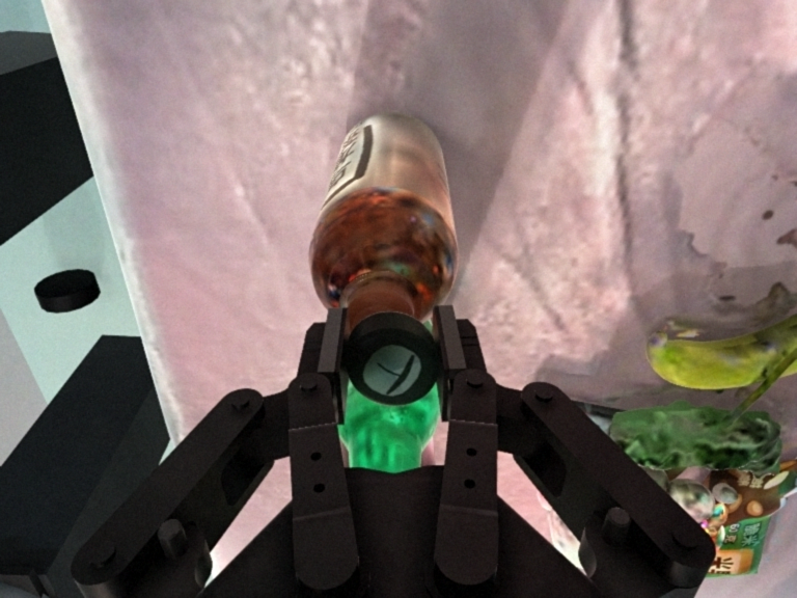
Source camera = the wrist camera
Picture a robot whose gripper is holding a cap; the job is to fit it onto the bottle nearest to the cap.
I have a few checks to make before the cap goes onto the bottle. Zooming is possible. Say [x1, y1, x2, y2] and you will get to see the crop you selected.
[330, 270, 490, 430]
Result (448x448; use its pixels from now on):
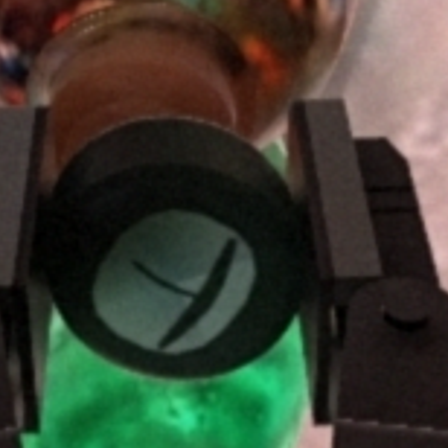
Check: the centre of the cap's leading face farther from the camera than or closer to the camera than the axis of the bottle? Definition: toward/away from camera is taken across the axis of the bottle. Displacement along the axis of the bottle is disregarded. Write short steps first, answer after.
Leading end at (172, 215), bottle at (137, 165)
Gap along the axis ≈ 11.4 mm
Pushed straight on, it lands at (173, 162)
Its miss has a component of 4.7 px closer to the camera
Scale that way ≈ 6.1 px/mm
Offset = 4.7 / 6.1 = 0.8 mm
Final answer: Closer
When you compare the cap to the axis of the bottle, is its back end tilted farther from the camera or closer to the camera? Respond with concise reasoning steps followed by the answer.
Leading end at (172, 215)
10 mm back along its center line: (172, 257)
If it were straight, that would be at (170, 267)
The difference has a component of 9.1 px closer to the camera
At about 6.42 px/mm, that's 9.1 / 6.42 = 1.4 mm
Its back end leans asin(1.4 / 10) = 8° that way, so its leading end points farther from the camera
Final answer: Closer
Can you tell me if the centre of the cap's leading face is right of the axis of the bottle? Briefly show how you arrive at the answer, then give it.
Leading end at (172, 215), bottle at (137, 165)
Gap along the axis ≈ 11.4 mm
Pushed straight on, it lands at (173, 162)
Its miss has a component of 36.0 px right
Scale that way ≈ 7.55 px/mm
Offset = 36.0 / 7.55 = 4.8 mm
Final answer: Yes
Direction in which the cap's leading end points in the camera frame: [-0.01, -0.42, 0.91]
